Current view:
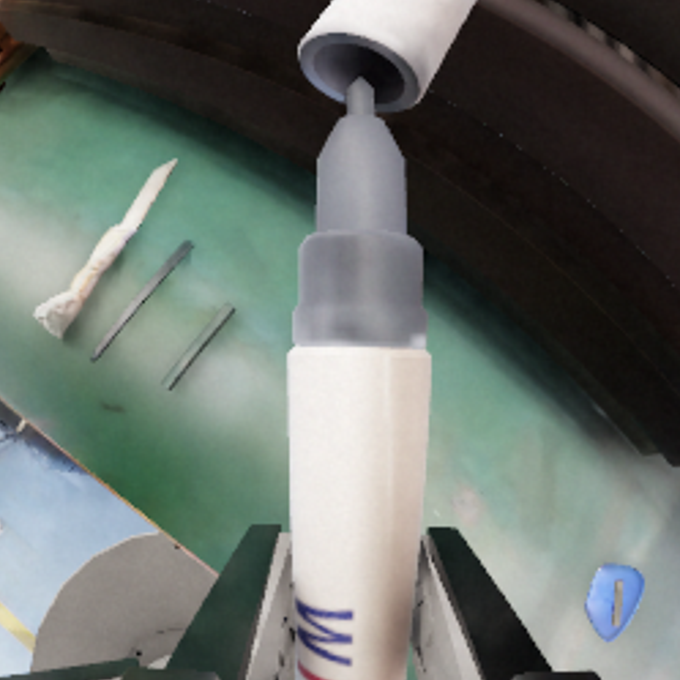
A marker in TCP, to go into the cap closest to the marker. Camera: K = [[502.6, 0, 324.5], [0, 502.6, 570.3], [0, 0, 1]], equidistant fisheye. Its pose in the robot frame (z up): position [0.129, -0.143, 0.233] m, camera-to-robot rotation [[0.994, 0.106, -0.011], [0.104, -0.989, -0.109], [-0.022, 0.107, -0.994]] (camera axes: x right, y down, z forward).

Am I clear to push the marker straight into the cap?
No. Tilt the marker's back end 24° to the left and 6° toward the viewer, pivoting on its leading end. Then guide it straight in.
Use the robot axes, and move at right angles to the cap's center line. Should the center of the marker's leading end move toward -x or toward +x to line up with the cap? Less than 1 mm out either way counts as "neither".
neither
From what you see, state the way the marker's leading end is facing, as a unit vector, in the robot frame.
[-0.09, 0.93, 0.35]
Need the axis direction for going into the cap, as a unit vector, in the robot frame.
[0.29, 0.95, 0.14]
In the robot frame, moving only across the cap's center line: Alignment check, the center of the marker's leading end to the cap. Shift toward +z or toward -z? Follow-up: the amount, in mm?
+z, 0.2 mm
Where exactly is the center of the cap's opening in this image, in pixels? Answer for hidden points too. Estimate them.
[358, 74]
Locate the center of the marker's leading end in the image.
[360, 78]
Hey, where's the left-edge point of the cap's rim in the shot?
[313, 55]
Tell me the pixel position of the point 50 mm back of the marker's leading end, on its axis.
[357, 480]
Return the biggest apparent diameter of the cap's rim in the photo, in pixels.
97 px
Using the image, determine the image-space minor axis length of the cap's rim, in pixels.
54 px
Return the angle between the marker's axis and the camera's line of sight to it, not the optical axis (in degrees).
61°
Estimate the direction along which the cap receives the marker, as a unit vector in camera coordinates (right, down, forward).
[0.38, -0.89, -0.25]
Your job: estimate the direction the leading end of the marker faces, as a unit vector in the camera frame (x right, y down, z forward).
[0.00, -0.89, -0.45]
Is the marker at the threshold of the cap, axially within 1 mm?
Yes
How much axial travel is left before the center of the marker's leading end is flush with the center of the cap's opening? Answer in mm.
0.3 mm
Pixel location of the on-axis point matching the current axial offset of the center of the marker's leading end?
[357, 76]
